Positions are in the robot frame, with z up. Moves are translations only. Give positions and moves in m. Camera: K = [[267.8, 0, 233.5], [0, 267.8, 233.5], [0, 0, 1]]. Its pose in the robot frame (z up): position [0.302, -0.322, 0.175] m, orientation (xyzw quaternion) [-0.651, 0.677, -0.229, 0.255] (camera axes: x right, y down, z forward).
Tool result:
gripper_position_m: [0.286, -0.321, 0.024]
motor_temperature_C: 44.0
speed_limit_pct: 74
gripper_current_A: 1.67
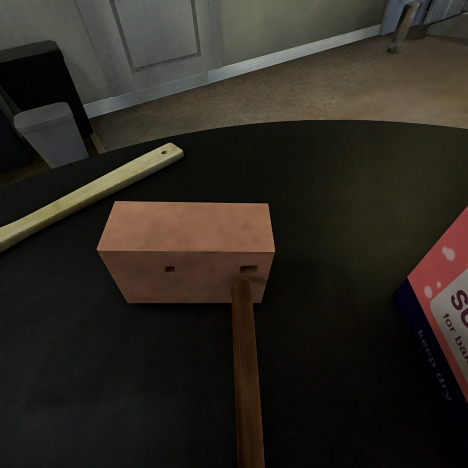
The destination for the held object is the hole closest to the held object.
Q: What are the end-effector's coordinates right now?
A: [0.286, -0.321, 0.024]
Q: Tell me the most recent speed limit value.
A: 74%
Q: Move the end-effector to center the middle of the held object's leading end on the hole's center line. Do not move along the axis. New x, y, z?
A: [0.286, -0.327, 0.030]
